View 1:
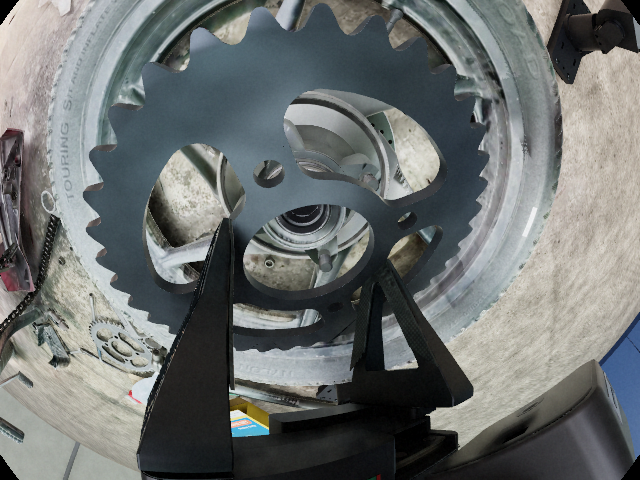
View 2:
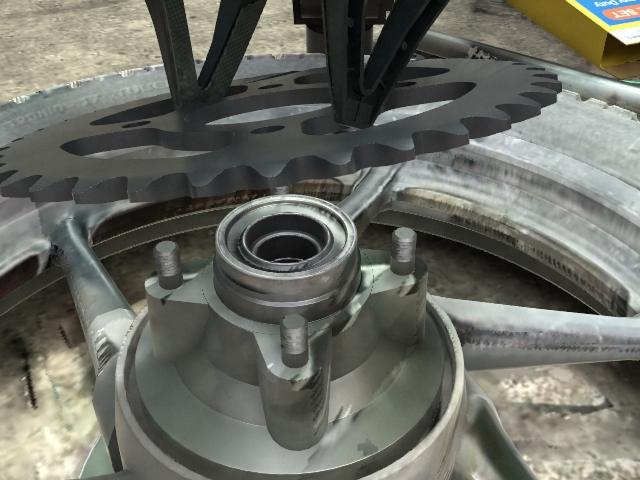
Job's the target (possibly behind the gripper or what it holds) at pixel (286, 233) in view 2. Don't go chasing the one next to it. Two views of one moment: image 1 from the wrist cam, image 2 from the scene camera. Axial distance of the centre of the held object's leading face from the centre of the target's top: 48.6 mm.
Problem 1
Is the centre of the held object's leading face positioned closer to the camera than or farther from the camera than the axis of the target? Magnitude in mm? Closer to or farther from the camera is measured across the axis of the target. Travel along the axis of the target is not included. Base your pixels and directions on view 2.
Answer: 0 mm

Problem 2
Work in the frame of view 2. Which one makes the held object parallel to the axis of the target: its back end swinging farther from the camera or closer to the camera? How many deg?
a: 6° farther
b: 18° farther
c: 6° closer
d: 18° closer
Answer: d

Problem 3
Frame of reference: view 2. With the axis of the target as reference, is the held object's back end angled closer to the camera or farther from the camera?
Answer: Farther

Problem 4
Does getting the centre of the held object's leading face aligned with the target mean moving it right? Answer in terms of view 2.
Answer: Yes

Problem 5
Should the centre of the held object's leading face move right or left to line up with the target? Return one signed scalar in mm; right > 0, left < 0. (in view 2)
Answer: 3

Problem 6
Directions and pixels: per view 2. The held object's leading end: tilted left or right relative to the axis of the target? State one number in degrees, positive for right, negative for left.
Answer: 7

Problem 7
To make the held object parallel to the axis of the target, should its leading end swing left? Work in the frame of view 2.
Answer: Yes
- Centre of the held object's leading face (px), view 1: (308, 250)
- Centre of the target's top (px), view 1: (301, 211)
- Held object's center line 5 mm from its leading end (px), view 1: (310, 258)
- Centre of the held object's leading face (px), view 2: (272, 121)
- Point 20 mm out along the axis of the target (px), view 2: (284, 190)
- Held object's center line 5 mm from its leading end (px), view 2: (269, 107)
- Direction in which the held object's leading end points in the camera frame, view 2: [0.14, 0.94, 0.32]
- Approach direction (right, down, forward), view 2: [0.01, 0.80, 0.60]
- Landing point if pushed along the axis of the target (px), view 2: (277, 233)
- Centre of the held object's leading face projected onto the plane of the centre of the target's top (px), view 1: (307, 210)

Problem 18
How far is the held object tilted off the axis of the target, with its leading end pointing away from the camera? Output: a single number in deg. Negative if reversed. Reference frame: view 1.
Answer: -15
